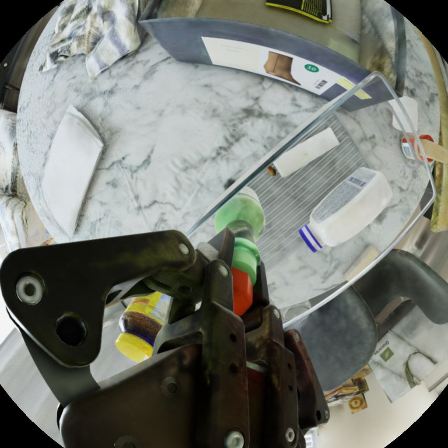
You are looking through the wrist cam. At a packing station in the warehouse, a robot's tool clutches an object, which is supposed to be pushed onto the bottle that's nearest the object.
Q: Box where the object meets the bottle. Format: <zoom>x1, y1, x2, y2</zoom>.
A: <zoom>190, 240, 290, 340</zoom>
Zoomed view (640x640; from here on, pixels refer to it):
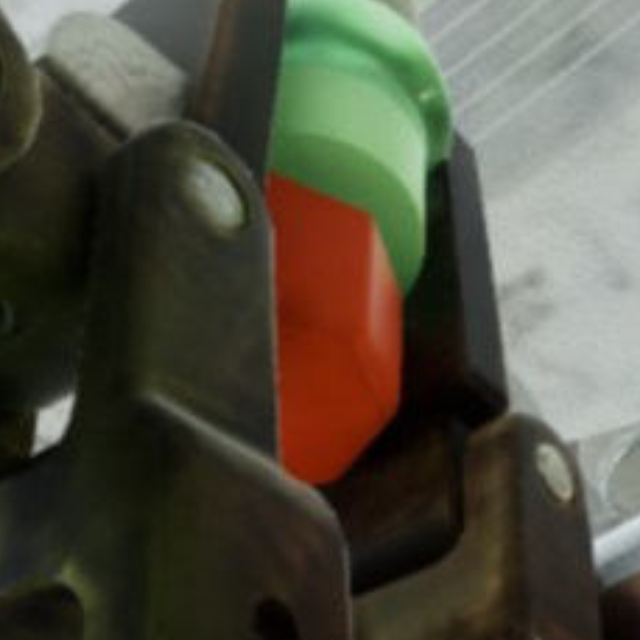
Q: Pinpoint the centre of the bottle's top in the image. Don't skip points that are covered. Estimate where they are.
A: [292, 247]
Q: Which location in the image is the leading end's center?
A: [254, 286]
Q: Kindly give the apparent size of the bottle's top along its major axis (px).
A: 266
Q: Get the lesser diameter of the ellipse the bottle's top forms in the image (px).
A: 213
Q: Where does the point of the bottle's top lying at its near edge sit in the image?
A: [304, 133]
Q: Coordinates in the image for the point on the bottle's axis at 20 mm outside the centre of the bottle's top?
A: [278, 416]
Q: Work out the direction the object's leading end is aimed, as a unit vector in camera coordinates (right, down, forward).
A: [0.11, -0.43, 0.89]
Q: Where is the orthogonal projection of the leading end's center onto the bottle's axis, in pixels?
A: [291, 257]
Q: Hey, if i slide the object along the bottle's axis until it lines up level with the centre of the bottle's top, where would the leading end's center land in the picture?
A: [255, 276]
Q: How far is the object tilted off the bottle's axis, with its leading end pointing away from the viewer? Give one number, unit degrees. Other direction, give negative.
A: -6
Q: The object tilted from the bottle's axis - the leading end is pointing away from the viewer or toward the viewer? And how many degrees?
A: 6 degrees toward
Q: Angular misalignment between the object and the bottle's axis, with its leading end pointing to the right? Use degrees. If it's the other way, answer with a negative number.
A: 0
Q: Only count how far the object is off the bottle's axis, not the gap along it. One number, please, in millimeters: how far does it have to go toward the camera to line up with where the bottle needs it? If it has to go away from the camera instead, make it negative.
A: +3.4 mm
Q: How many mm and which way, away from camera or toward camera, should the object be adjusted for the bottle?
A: 3.4 mm toward the camera.
